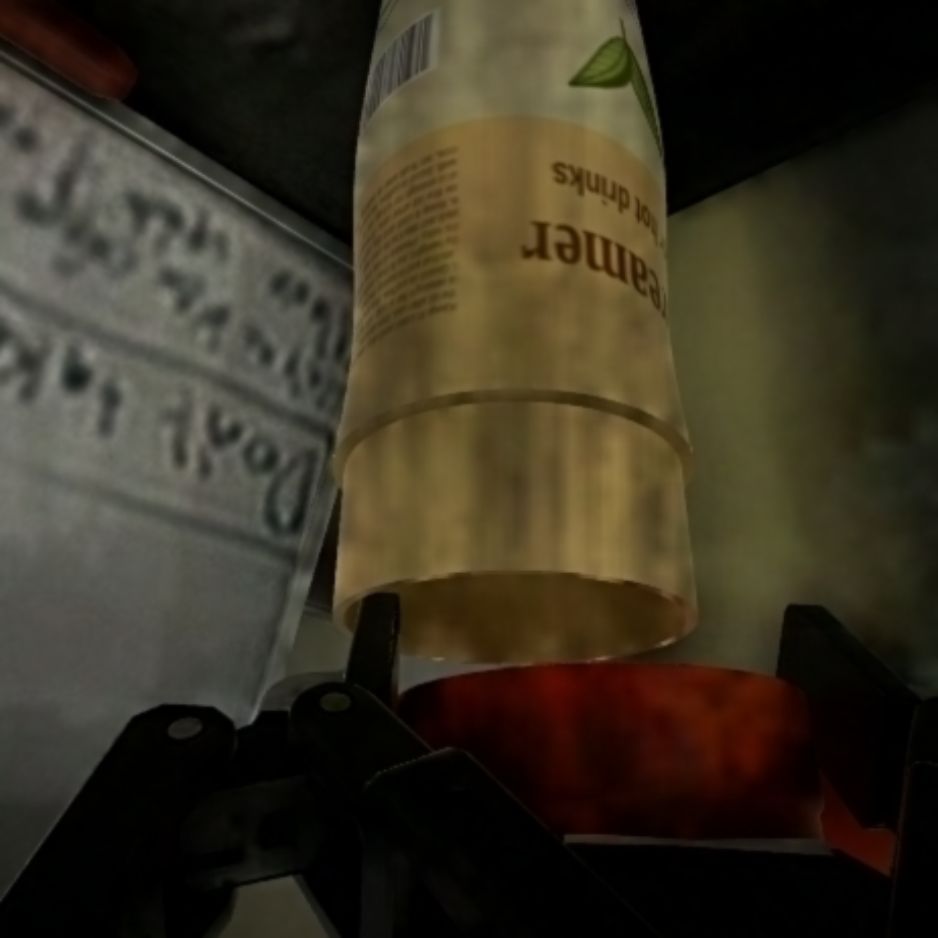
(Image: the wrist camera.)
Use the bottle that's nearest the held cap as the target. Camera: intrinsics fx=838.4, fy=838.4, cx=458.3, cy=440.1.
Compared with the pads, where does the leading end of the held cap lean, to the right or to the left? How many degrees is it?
0 degrees

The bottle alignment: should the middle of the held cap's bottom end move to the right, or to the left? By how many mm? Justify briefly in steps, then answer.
Leading end at (593, 704), bottle at (511, 627)
Gap along the axis ≈ 13.5 mm
Pushed straight on, it lands at (589, 632)
Its miss has a component of 77.9 px to the right
Scale that way ≈ 5.24 px/mm
Offset = 77.9 / 5.24 = 14.9 mm
Answer: 14.9 mm left

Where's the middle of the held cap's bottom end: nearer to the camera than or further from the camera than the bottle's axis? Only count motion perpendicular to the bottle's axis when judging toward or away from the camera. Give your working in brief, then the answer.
Leading end at (593, 704), bottle at (511, 627)
Gap along the axis ≈ 13.5 mm
Pushed straight on, it lands at (589, 632)
Its miss has a component of 6.4 px further from the camera
Scale that way ≈ 1.29 px/mm
Offset = 6.4 / 1.29 = 5.0 mm
Answer: further
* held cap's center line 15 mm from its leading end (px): (598, 792)
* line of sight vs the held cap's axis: 81 degrees
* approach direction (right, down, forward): [0.01, -0.89, 0.45]
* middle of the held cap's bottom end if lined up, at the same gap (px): (512, 700)
